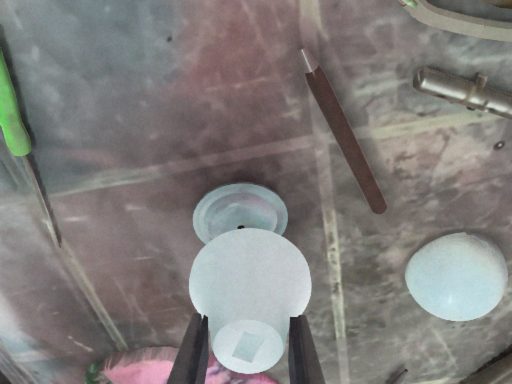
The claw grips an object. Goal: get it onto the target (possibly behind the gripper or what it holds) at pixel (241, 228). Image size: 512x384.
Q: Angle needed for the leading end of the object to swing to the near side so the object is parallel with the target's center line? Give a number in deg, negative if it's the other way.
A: 14

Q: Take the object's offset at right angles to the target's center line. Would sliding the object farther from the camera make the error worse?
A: Yes

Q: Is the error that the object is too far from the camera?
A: Yes

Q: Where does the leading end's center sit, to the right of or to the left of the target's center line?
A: Right

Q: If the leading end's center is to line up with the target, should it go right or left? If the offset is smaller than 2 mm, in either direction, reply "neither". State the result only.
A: Left

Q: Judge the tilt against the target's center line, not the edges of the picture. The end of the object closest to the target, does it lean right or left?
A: It leans right.
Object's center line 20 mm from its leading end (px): (249, 304)
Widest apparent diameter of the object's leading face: 118 px
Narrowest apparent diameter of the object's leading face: 98 px
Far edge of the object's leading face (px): (252, 325)
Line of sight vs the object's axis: 35°
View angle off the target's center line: 43°
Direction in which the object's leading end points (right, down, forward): [0.01, -0.42, 0.91]
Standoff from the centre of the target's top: 2.85 cm
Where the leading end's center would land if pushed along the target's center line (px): (247, 238)
